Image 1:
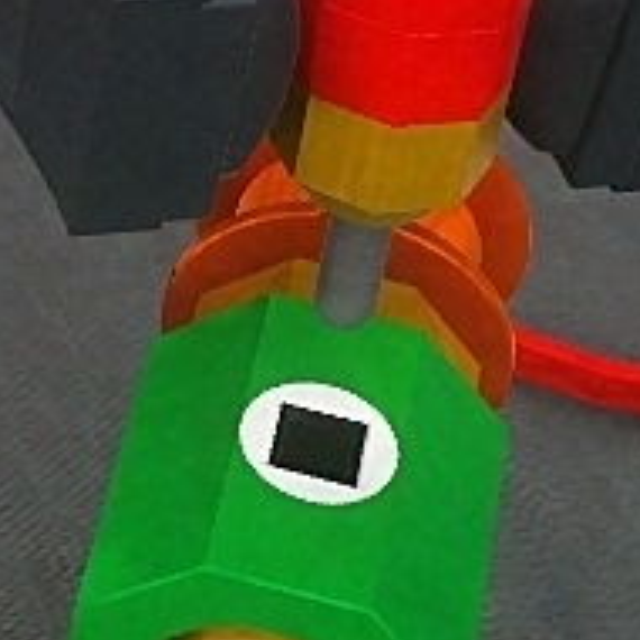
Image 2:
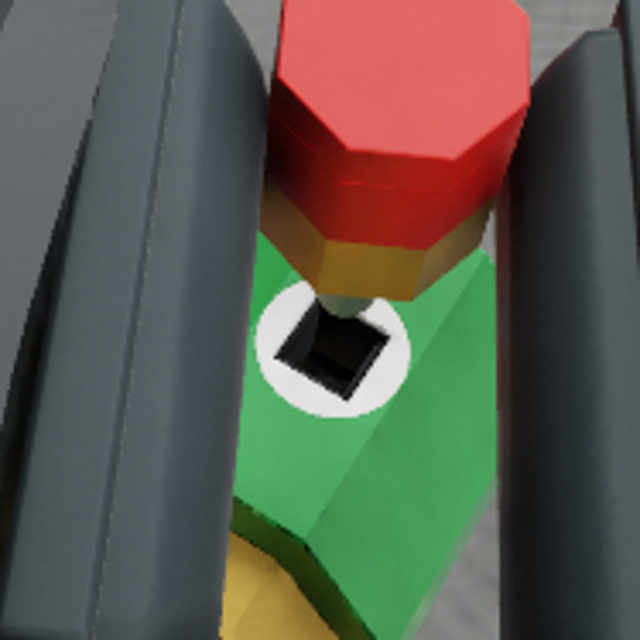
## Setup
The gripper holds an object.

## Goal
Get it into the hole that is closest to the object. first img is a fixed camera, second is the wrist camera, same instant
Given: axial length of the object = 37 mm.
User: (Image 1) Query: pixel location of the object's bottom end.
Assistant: [340, 318]
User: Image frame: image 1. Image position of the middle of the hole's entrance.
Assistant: [318, 442]
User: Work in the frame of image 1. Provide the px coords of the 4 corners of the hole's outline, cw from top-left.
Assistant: [285, 403], [364, 423], [352, 482], [271, 461]
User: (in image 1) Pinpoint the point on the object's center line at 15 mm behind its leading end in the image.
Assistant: [372, 169]
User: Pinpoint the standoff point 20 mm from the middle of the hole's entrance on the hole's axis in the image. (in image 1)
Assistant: [365, 274]
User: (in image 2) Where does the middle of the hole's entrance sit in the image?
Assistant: [333, 345]
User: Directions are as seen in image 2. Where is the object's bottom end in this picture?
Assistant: [343, 297]
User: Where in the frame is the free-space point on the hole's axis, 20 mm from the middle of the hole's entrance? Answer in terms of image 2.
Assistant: [367, 208]
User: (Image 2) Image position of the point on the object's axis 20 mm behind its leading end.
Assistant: [373, 173]
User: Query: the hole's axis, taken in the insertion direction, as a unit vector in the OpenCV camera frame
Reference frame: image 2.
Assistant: [-0.14, 0.72, 0.68]
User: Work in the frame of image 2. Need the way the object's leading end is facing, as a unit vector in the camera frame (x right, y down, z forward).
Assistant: [-0.11, 0.63, 0.77]
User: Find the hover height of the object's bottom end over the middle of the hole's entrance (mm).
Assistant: 11.9
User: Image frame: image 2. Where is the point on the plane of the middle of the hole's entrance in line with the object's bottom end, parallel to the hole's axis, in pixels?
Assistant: [324, 375]
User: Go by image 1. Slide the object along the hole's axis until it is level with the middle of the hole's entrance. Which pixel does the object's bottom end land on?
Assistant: [314, 415]
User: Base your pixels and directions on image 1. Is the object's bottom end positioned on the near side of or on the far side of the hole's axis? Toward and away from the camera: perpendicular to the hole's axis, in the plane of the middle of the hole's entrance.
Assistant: far side
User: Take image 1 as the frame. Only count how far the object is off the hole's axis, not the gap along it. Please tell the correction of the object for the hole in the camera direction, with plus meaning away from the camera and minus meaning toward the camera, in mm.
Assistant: -2.8 mm
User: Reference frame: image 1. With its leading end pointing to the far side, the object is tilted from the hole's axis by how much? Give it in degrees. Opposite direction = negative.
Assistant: -7
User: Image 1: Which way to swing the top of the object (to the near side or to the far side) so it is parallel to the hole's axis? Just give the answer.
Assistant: near side
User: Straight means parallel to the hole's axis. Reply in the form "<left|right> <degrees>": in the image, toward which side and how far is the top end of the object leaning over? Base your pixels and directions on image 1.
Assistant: left 3
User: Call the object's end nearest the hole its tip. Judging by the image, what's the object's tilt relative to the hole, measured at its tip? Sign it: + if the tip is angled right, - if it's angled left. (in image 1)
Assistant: 3°
